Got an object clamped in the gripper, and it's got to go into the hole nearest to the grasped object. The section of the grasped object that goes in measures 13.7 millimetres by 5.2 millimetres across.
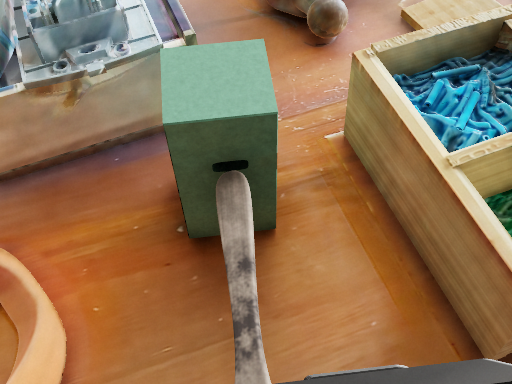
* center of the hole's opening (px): [230, 166]
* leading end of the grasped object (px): [231, 173]
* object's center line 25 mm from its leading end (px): [235, 220]
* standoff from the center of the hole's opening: 4 mm
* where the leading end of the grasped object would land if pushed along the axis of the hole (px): [230, 166]
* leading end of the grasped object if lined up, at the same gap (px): [231, 173]
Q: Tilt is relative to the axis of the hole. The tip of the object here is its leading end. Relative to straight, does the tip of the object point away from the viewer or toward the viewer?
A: away
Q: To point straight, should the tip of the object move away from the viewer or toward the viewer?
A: toward
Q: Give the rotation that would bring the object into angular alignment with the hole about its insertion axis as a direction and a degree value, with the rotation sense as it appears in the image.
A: clockwise 10 deg
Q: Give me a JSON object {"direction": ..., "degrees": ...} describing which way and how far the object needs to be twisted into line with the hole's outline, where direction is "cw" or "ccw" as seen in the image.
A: {"direction": "cw", "degrees": 10}
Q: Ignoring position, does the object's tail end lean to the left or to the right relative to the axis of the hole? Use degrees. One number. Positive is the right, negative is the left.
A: -1
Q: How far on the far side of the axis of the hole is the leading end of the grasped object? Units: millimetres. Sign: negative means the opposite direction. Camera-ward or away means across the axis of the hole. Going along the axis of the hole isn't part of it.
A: 0
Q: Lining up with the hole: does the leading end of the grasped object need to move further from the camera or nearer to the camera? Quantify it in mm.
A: 0 mm
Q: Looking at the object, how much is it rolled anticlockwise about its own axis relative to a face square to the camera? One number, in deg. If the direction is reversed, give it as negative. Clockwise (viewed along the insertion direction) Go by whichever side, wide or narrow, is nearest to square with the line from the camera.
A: 10
